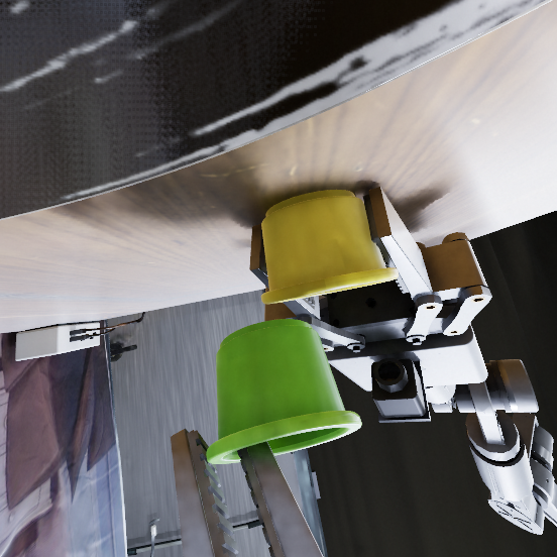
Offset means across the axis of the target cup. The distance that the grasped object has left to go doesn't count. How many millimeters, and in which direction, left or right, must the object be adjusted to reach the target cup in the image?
27.9 mm, right
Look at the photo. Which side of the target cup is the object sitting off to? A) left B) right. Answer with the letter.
A
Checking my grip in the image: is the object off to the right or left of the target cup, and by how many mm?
Left, 27.9 mm
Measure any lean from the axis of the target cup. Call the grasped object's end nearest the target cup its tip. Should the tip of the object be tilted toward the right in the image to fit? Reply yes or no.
yes
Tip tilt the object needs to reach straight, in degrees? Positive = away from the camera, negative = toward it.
-24.0°
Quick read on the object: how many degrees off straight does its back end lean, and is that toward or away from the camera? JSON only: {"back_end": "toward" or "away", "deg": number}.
{"back_end": "toward", "deg": 24.0}
